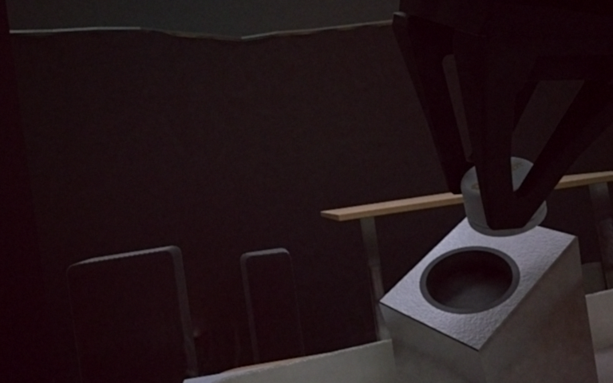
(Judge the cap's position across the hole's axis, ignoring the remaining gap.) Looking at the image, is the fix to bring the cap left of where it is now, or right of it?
The fix is to bring it left.
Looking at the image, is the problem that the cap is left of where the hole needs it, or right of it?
It's right of it.
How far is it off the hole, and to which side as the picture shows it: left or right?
20.7 mm to the right
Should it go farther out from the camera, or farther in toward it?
Farther in toward the camera, 9.8 mm.
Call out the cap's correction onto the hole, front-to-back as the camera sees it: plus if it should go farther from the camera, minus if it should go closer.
-9.8 mm
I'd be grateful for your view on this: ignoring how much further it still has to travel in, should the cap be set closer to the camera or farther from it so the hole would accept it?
closer
